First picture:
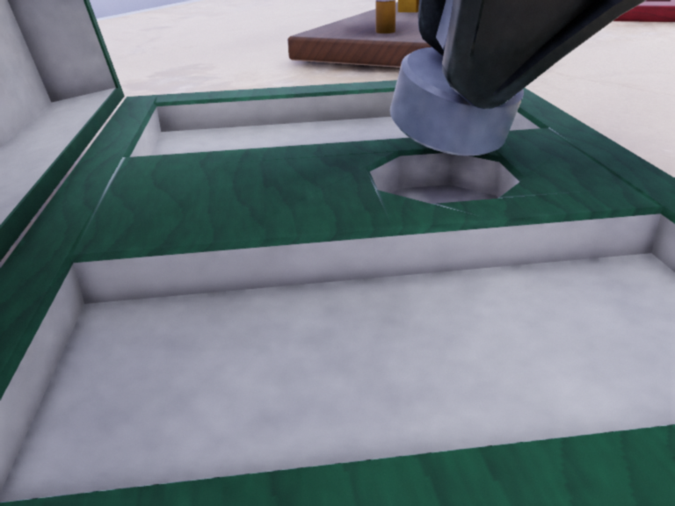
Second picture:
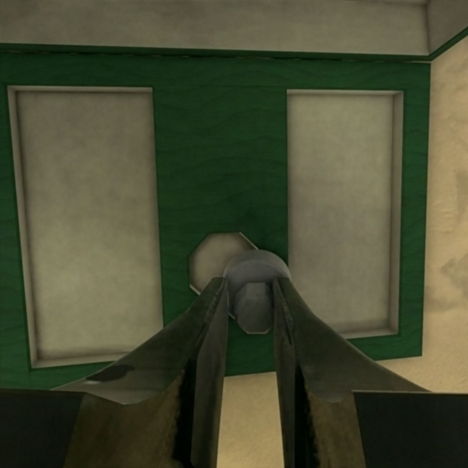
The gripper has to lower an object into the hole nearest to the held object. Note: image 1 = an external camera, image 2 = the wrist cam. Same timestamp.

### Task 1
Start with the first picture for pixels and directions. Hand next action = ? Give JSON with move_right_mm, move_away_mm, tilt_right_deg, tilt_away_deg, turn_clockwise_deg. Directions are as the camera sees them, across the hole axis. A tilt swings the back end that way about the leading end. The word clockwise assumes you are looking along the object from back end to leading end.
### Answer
{"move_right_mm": -0.4, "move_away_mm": -11.0, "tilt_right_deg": -14, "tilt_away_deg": 10, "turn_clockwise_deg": 0}
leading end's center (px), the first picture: [446, 125]
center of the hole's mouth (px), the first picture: [442, 172]
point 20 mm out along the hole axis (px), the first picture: [447, 75]
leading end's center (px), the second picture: [256, 280]
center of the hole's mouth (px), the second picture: [226, 270]
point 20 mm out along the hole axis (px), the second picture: [235, 281]
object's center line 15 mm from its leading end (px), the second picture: [256, 298]
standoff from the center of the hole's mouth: 7 mm
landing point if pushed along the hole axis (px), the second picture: [252, 277]
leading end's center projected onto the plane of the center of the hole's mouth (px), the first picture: [445, 154]
